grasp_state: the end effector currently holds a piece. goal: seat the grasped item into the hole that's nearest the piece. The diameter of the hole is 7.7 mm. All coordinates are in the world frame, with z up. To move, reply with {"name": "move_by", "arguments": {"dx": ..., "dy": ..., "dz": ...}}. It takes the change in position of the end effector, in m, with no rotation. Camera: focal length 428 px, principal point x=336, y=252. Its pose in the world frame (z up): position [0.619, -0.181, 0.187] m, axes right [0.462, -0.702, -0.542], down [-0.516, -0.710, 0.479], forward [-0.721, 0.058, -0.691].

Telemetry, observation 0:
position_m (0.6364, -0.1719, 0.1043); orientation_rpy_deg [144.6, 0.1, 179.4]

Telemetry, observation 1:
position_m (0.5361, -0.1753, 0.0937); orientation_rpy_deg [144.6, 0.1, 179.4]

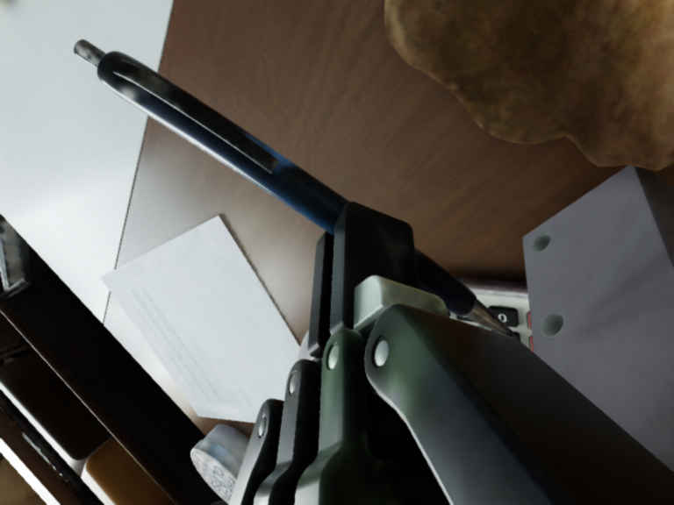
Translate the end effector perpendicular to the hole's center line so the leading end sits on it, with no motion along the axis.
{"name": "move_by", "arguments": {"dx": 0.0070, "dy": 0.0022, "dz": -0.0047}}

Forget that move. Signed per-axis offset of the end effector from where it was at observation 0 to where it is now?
(-0.1003, -0.0034, -0.0106)

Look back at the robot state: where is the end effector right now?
(0.5361, -0.1753, 0.0937)

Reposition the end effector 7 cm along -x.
{"name": "move_by", "arguments": {"dx": -0.0700, "dy": 0.0000, "dz": 0.0000}}
